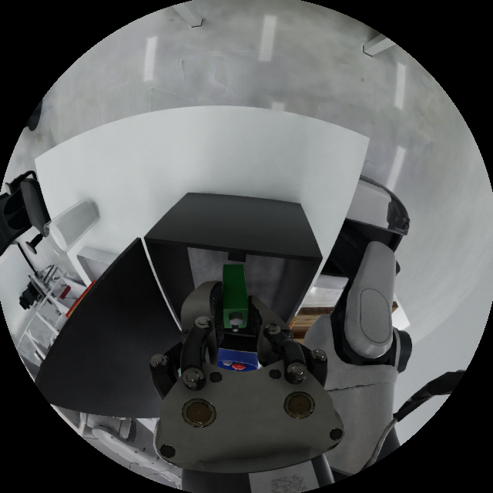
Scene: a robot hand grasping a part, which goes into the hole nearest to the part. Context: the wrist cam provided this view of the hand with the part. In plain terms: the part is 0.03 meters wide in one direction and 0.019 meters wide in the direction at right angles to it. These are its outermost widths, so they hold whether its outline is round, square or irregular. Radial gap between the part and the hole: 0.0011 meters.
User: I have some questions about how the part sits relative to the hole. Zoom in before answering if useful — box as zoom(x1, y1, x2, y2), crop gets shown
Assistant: zoom(150, 210, 290, 350)
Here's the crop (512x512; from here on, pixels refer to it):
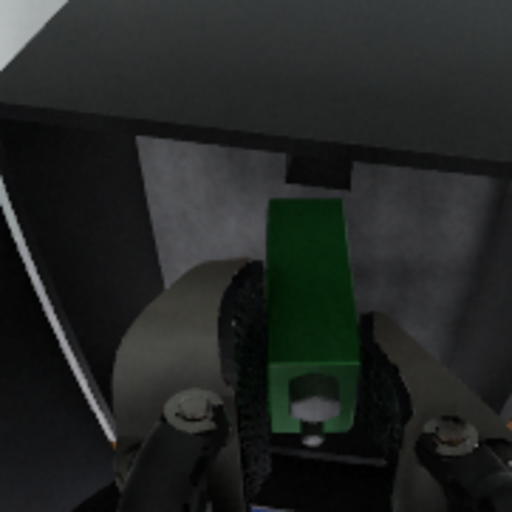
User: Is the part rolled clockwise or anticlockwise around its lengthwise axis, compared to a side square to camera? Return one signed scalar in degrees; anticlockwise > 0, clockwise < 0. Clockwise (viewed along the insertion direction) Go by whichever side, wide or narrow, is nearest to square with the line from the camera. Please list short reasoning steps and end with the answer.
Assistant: Across its leading end, its midline runs from (268, 237) to (339, 237)
Square to the camera, that would run from (268, 239) to (340, 236)
So it's rolled about 3° clockwise
Answer: -3
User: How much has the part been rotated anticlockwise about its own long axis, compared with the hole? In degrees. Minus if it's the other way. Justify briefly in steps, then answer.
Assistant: Across its leading end, its midline runs from (268, 237) to (339, 237)
Matched to the hole, that would run from (268, 237) to (339, 237)
So it's rolled about 0°
Answer: 0
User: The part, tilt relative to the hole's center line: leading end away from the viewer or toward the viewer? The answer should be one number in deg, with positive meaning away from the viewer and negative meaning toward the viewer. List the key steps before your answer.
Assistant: If it were straight, the part would be seen about 47° from end-on
It's seen about 45° from end-on
Its rear end leans 47 - 45 = 2° toward the viewer, so its leading end points away from the viewer
Answer: 2
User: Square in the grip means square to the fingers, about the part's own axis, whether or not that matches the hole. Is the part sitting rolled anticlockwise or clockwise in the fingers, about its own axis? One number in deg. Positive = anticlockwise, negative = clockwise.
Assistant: 0
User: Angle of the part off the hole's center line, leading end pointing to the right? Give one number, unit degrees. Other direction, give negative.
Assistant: -10
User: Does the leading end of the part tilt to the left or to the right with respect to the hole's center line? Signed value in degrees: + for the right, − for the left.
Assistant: -10
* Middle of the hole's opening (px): (319, 148)
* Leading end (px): (304, 237)
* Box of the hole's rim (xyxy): [285, 100, 358, 191]
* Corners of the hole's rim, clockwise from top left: (285, 100), (358, 109), (350, 191), (285, 183)
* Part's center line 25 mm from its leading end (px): (307, 312)
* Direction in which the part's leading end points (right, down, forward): [-0.09, -0.58, 0.81]
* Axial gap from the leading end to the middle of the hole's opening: 35.8 mm
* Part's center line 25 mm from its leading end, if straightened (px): (288, 313)
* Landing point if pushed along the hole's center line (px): (321, 153)
